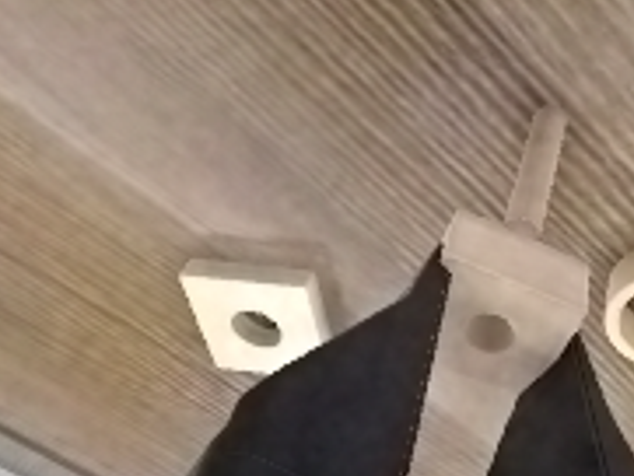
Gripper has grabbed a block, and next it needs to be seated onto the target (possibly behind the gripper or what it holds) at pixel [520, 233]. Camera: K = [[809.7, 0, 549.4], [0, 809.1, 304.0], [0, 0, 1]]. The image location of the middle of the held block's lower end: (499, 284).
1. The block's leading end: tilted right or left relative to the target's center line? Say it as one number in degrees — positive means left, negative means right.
2.3

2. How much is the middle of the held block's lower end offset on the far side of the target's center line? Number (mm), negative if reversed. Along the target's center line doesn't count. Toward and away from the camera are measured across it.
3

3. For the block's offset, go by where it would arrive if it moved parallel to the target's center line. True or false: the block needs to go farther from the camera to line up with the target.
False

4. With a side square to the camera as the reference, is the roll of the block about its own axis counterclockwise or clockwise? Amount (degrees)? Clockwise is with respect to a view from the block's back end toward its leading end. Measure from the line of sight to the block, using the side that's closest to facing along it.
Clockwise, 14.2°

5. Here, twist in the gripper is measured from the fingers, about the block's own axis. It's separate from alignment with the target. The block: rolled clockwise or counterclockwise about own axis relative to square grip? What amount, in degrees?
Counterclockwise, 12.2°
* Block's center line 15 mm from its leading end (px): (490, 331)
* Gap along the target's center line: 15 mm
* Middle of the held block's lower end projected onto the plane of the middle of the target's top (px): (511, 241)
